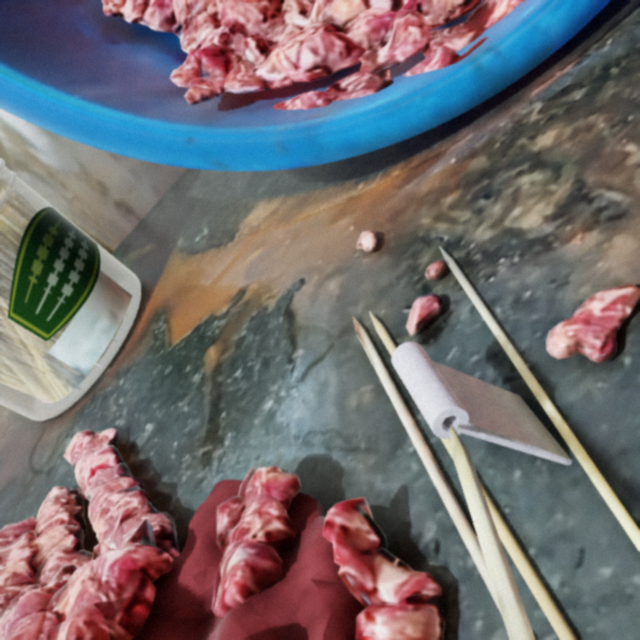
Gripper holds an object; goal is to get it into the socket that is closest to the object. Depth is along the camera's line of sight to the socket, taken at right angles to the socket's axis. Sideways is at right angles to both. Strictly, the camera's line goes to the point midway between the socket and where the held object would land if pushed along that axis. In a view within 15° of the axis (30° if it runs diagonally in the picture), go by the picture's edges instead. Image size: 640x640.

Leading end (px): [451, 426]
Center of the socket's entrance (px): [450, 423]
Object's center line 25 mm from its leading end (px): [467, 474]
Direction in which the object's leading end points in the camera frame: [-0.01, -0.37, 0.93]
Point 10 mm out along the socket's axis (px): [464, 444]
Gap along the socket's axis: 1 mm
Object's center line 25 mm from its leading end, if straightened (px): [487, 482]
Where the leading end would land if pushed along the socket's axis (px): [449, 423]
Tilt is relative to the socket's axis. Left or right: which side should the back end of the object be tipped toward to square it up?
Right
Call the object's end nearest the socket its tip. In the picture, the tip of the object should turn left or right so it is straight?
left
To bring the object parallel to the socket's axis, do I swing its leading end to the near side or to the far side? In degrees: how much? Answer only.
14 degrees to the near side
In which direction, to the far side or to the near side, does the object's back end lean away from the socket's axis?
Near side
